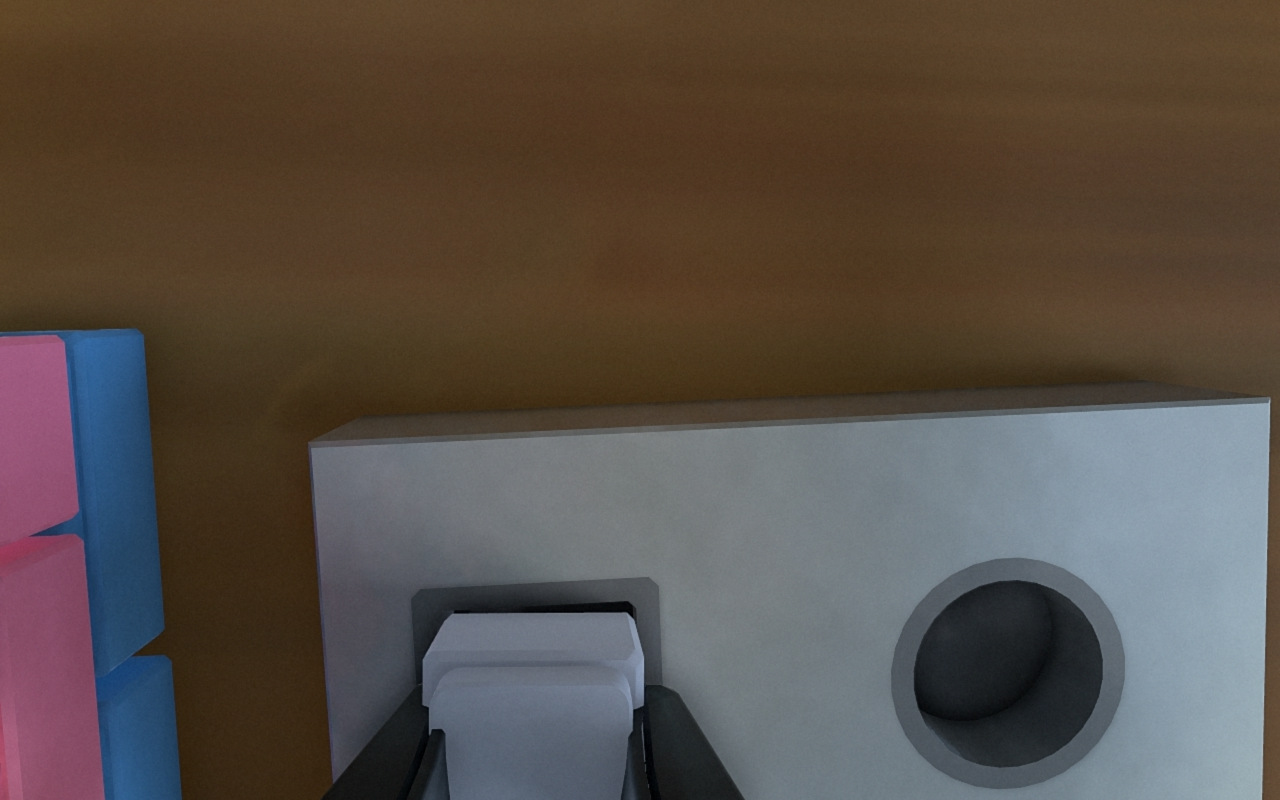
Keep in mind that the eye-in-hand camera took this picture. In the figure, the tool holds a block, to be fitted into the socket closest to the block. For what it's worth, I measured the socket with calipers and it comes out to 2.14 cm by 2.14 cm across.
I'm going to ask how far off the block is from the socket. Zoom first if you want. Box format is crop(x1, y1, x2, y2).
crop(380, 430, 750, 800)
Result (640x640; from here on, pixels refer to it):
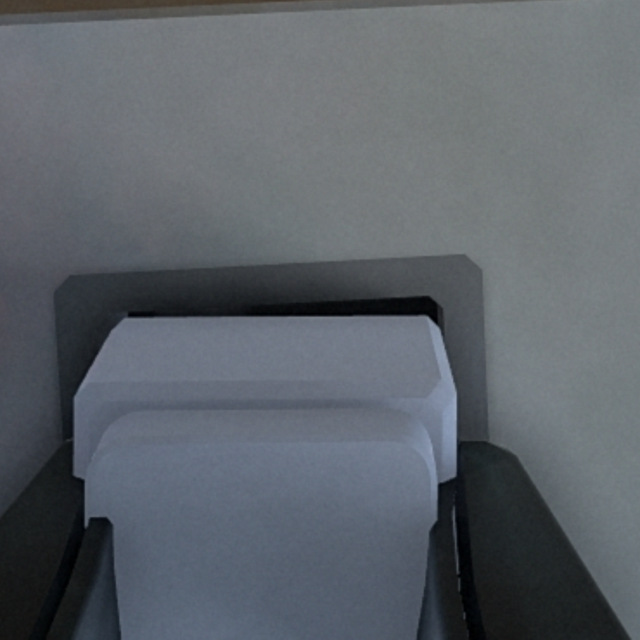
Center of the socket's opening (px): [278, 471]
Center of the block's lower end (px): [275, 478]
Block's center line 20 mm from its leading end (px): [261, 605]
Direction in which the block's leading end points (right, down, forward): [-0.07, -0.01, 1.00]
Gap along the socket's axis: 1.8 mm
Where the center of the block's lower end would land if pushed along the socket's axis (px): [277, 466]
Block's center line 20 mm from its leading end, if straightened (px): [254, 639]
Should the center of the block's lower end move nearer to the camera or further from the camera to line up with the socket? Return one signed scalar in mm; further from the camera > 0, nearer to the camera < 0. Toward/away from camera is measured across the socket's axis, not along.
0.3
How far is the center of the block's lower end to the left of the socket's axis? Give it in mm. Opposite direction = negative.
0.2
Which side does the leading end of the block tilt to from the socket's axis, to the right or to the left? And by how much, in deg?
0 degrees
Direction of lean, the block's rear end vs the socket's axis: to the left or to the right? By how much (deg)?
0 degrees
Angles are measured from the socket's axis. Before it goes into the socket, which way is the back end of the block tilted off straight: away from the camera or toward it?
The back end is tilted 5° toward the camera.
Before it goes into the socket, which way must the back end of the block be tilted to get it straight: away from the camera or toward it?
The back end must be tilted 5° away from the camera.
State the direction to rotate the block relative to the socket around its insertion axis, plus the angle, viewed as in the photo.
counterclockwise, 3°
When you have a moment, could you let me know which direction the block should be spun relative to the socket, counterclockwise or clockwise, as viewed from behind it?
Counterclockwise
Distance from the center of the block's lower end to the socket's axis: 0.3 mm
